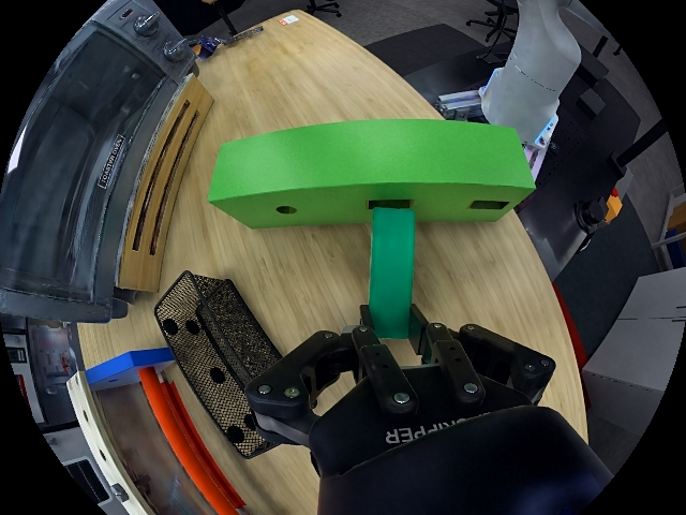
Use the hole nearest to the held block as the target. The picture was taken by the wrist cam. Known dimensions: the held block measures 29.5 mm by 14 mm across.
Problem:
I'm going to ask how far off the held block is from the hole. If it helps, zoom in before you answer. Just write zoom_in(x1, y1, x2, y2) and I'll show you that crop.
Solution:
zoom_in(290, 160, 480, 350)
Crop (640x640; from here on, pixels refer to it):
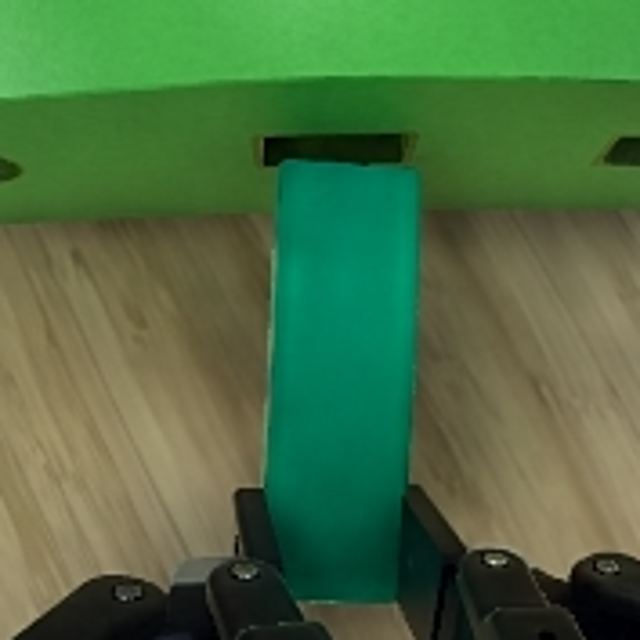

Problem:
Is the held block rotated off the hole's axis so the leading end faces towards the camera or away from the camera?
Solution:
Towards

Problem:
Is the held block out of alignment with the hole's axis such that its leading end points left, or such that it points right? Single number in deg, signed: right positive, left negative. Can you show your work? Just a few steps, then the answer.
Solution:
Leading end at (346, 169)
50 mm back along its center line: (337, 406)
If it were straight, that would be at (356, 405)
The difference has a component of 19.0 px left
At about 4.89 px/mm, that's 19.0 / 4.89 = 3.9 mm
Its back end leans asin(3.9 / 50) = 4° that way, so its leading end points right
=> 4

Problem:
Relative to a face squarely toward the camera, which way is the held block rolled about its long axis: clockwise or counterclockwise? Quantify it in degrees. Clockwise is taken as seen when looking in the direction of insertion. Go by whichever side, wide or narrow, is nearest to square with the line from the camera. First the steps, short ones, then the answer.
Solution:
Across its leading end, its midline runs from (278, 165) to (413, 174)
Square to the camera, that would run from (278, 168) to (415, 172)
So it's rolled about 9° clockwise
=> Clockwise, 9 degrees

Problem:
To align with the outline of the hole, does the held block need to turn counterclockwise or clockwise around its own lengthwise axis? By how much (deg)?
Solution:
Counterclockwise, 7 degrees

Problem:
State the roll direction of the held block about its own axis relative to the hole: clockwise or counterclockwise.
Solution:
Clockwise
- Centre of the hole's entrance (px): (334, 150)
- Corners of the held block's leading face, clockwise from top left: (280, 157), (421, 167), (405, 182), (275, 172)
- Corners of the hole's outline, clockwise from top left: (259, 137), (410, 133), (402, 163), (263, 166)
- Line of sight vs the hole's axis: 66 degrees
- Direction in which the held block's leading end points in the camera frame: [0.05, -1.00, 0.04]
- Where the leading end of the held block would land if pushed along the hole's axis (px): (345, 150)
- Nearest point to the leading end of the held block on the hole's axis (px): (335, 169)
